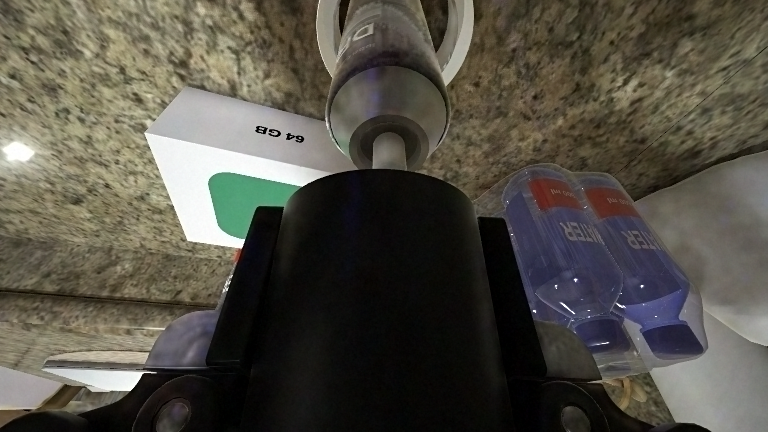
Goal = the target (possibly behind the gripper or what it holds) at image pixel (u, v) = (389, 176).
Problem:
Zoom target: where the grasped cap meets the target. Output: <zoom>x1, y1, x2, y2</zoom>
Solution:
<zoom>190, 100, 500, 410</zoom>
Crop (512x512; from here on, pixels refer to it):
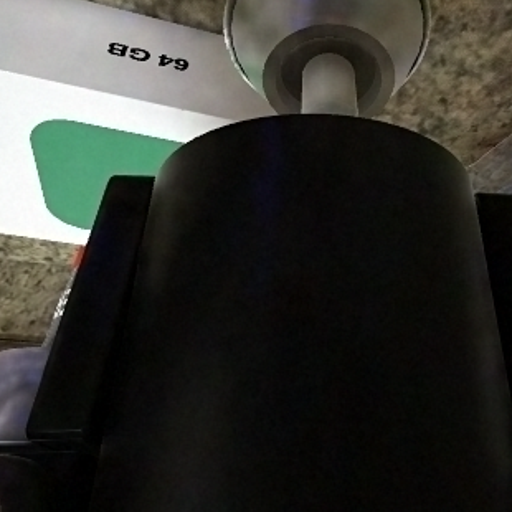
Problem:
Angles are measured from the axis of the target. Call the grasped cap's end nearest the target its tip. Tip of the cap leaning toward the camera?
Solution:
Yes
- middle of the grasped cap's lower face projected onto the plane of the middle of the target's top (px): (313,112)
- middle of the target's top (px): (330,126)
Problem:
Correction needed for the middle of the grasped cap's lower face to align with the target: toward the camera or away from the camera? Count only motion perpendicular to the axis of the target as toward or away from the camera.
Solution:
away
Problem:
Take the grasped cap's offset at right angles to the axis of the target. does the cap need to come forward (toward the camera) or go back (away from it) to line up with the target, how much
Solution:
back, 3.9 mm
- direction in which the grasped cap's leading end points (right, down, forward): [0.00, -0.87, 0.49]
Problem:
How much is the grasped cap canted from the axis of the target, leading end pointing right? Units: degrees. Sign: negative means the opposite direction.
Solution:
+1
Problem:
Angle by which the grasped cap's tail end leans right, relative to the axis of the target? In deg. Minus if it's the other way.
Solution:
-1
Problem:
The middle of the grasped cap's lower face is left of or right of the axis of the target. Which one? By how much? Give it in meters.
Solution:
0.0033 m left
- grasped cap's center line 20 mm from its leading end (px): (312,330)
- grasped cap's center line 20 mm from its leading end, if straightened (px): (313,322)
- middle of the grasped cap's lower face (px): (313,209)
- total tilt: 10°
